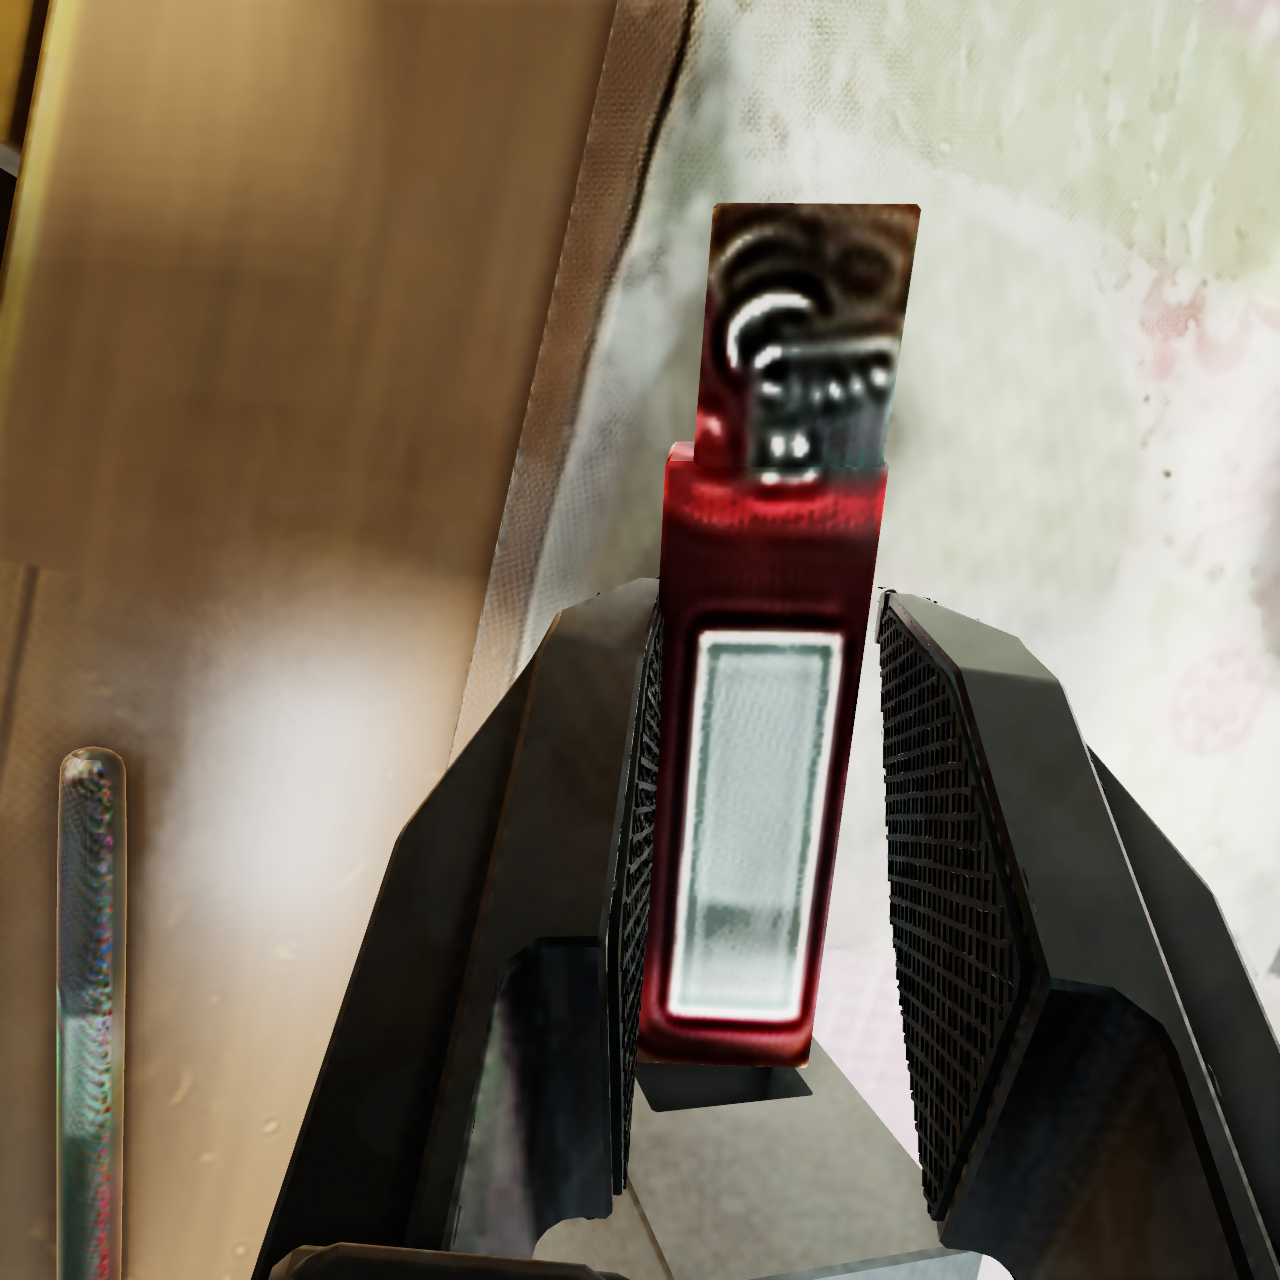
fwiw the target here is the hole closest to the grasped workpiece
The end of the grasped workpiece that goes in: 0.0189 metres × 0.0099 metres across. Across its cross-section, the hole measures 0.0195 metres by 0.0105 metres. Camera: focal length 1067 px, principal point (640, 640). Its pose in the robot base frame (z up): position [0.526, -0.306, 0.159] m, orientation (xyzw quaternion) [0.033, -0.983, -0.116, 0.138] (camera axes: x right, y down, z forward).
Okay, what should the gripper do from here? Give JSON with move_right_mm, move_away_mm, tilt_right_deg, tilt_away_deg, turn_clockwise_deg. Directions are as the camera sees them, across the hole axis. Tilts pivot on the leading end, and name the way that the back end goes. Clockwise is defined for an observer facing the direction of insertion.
{"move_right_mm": 0.3, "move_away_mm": 0.3, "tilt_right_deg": 4, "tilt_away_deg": 11, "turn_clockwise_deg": -23}

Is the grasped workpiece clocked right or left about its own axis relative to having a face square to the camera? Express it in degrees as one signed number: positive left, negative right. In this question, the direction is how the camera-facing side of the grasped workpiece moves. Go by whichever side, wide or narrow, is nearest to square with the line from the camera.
-3

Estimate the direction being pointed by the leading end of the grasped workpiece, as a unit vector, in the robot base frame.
[-0.10, 0.98, -0.14]

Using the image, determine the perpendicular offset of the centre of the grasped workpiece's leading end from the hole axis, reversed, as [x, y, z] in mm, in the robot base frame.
[-0.4, 0.0, -0.2]

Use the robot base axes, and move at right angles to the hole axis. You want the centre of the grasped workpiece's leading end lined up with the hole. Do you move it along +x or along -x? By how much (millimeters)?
0 mm

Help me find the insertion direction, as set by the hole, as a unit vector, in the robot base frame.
[0.04, 1.00, 0.00]

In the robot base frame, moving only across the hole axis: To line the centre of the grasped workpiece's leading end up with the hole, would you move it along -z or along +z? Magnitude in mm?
0 mm
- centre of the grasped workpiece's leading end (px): (720, 1041)
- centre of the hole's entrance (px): (718, 1074)
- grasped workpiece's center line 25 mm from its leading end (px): (735, 851)
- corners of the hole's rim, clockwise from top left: (622, 1053), (774, 1040), (816, 1095), (653, 1112)
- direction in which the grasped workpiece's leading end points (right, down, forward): [-0.03, 0.93, 0.38]
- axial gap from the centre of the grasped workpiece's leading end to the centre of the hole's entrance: 4 mm
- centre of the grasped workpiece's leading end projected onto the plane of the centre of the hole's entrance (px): (715, 1075)
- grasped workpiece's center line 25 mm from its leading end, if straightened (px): (754, 833)
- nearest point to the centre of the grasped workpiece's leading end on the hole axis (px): (723, 1039)
